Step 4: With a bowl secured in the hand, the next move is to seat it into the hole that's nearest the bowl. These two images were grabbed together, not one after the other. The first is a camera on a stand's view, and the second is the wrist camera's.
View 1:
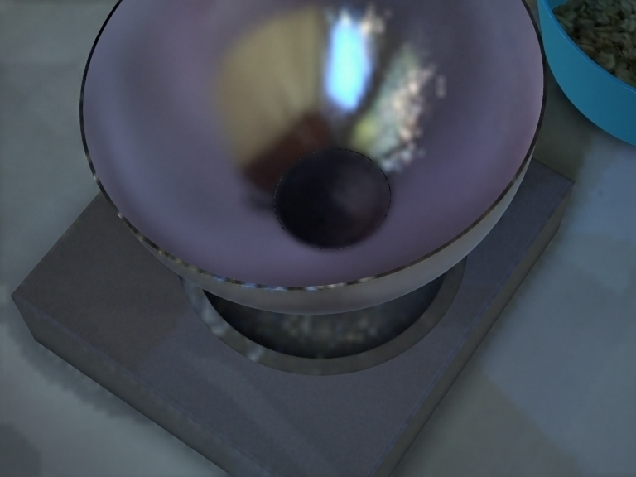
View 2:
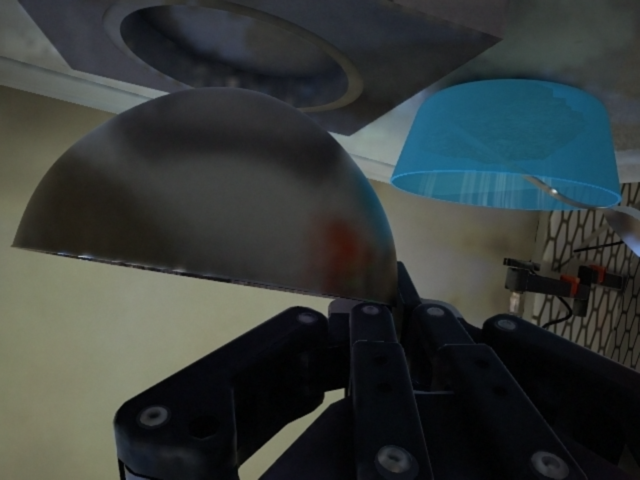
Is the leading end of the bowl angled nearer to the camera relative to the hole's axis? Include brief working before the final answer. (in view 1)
If it were straight, the bowl would be seen about 27° from end-on
It's seen about 30° from end-on
Its back end leans 30 - 27 = 3° further from the camera, so its leading end points nearer to the camera
=> yes
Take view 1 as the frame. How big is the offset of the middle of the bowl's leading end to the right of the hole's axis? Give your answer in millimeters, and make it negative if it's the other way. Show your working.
Leading end at (333, 198), hole at (320, 236)
Gap along the axis ≈ 14.0 mm
Pushed straight in, it lands at (333, 219)
Its miss has a component of 12.4 px to the right
Scale that way ≈ 3.22 px/mm
Offset = 12.4 / 3.22 = 3.9 mm
=> +3.9
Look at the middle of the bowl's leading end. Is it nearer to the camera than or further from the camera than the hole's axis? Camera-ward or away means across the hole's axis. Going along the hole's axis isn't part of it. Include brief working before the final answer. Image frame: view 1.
View 1: leading end at (333, 198), hole at (320, 236)
View 2: leading end at (252, 110), hole at (239, 68)
Let g be the gap along the axis, d the offset away from view 1's camera, and s the offset to the right in view 1
s ≈ 3.8 mm
In view 1 it looks 11.4 mm out along the axis: 0.43 g + 0.9 d - 0.01 s = 11.4
In view 2 it looks 13.2 mm out along the axis: 0.94 g - 0.19 d + 0.28 s = 13.2
Solving: g = 14.1 mm, d = 6.0 mm
=> further
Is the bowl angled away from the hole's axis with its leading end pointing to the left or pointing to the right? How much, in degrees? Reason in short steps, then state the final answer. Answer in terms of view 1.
Leading end at (333, 198)
50 mm back along its center line: (314, 107)
If it were straight, that would be at (333, 112)
The difference has a component of 19.4 px to the left
At about 3.73 px/mm, that's 19.4 / 3.73 = 5.2 mm
Its back end leans asin(5.2 / 50) = 6° that way, so its leading end points to the right
=> right, 6 degrees
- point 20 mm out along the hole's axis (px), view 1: (320, 207)
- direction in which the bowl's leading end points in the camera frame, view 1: [0.11, 0.47, 0.88]
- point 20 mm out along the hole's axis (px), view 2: (229, 122)
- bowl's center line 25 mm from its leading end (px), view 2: (239, 176)
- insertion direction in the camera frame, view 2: [0.17, -0.99, 0.02]
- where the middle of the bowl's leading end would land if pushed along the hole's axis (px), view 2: (258, 73)
